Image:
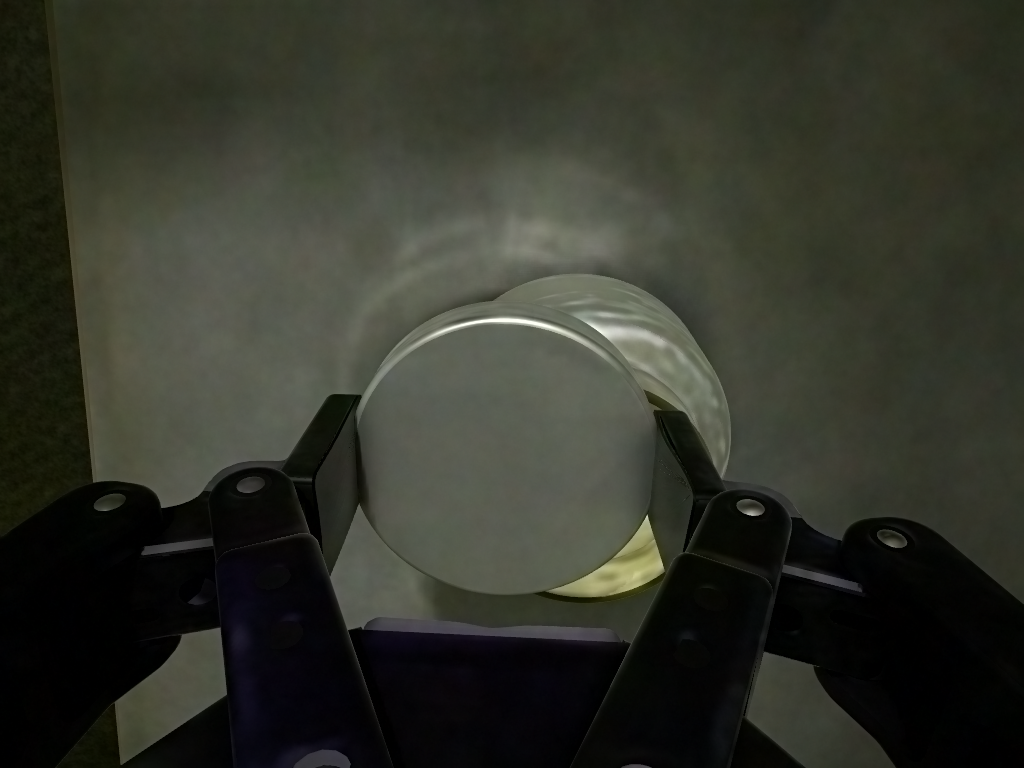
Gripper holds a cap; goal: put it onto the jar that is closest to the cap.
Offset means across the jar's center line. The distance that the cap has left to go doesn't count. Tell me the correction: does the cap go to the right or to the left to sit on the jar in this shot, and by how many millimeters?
To the right, 18 millimeters
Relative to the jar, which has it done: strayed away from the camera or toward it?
toward
